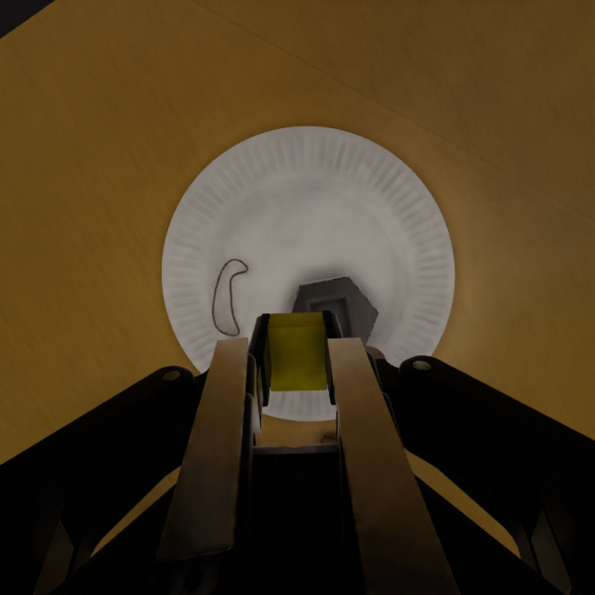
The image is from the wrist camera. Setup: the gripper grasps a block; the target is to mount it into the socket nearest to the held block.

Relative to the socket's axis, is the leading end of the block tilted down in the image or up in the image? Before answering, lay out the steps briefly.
Leading end at x=297, y=342
10 mm back along its center line: x=297, y=352
If it were straight, that would be at x=297, y=348
The difference has a component of 4.4 px down in the image
At about 2.09 px/mm, that's 4.4 / 2.09 = 2.1 mm
Its rear end leans asin(2.1 / 10) = 12° that way, so its leading end points up in the image
Final answer: up
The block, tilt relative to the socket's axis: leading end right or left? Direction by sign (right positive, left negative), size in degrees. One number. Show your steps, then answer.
Leading end at x=297, y=342
10 mm back along its center line: x=297, y=352
If it were straight, that would be at x=297, y=348
The difference has a component of 0.0 px left
At about 2.16 px/mm, that's 0.0 / 2.16 = 0.0 mm
Its rear end leans asin(0.0 / 10) = 0° that way
Final answer: 0
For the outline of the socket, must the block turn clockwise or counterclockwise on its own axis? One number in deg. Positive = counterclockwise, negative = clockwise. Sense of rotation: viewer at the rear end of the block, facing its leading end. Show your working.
Across its leading end, its midline runs from x=271, y=342 to x=323, y=341
Matched to the socket, that would run from x=272, y=346 to x=323, y=337
So it's rolled about 9° clockwise
Final answer: 9
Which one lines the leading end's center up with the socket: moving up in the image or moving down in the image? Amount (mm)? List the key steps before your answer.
Leading end at x=297, y=342, socket at x=331, y=321
Gap along the axis ≈ 78.7 mm
Pushed straight in, it lands at x=296, y=313
Its miss has a component of 7.9 px up in the image
Scale that way ≈ 1.27 px/mm
Offset = 7.9 / 1.27 = 6.2 mm
Final answer: down, 6.2 mm
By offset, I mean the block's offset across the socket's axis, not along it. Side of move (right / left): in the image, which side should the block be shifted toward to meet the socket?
Right
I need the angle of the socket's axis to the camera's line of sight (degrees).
14 degrees
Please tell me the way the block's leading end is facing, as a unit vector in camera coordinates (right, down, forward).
[-0.01, -0.33, 0.94]
